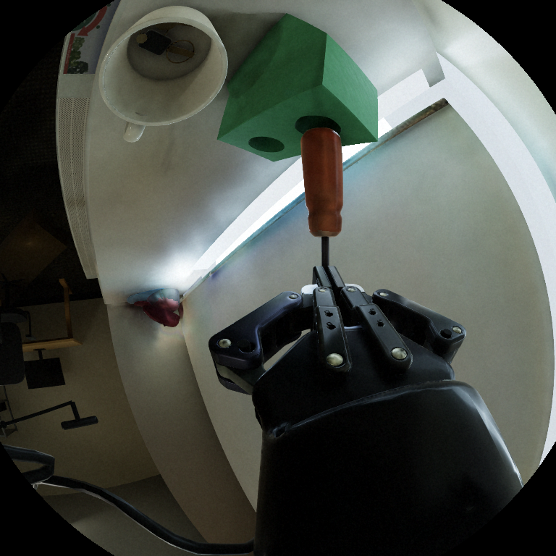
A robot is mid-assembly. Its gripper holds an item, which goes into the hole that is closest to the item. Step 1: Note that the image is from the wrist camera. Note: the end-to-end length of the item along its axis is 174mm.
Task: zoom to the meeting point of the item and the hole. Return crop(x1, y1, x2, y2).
crop(200, 70, 430, 300)
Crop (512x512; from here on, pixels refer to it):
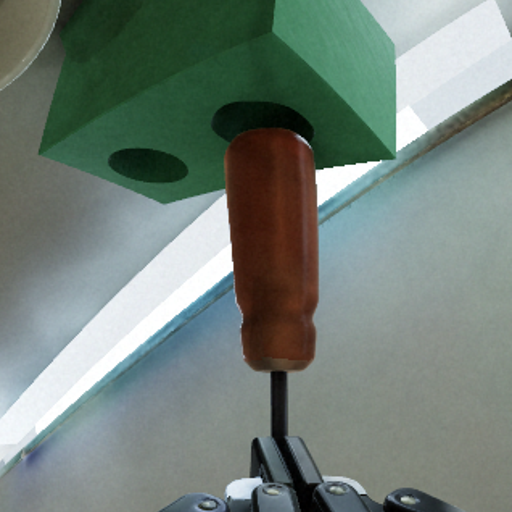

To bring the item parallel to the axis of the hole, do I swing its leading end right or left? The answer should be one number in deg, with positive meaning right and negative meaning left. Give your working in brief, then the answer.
Leading end at (268, 146)
50 mm back along its center line: (275, 268)
If it were straight, that would be at (253, 267)
The difference has a component of 22.7 px right
At about 2.86 px/mm, that's 22.7 / 2.86 = 7.9 mm
Its rear end leans asin(7.9 / 50) = 9° that way, so its leading end points left
=> 9

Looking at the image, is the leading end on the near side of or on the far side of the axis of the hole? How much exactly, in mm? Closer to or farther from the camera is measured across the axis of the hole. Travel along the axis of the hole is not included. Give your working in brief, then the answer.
Leading end at (268, 146), hole at (262, 128)
Gap along the axis ≈ 4.2 mm
Pushed straight in, it lands at (269, 137)
Its miss has a component of 7.3 px to the far side
Scale that way ≈ 1.31 px/mm
Offset = 7.3 / 1.31 = 5.6 mm
=> Far side, 5.6 mm

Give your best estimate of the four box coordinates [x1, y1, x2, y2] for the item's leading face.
[227, 125, 309, 164]

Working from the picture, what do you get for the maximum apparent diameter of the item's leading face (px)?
82 px

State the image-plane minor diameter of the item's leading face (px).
38 px

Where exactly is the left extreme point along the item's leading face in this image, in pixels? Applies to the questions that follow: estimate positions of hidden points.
(226, 146)

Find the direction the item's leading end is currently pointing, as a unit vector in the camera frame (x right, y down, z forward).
[-0.01, -0.99, -0.11]
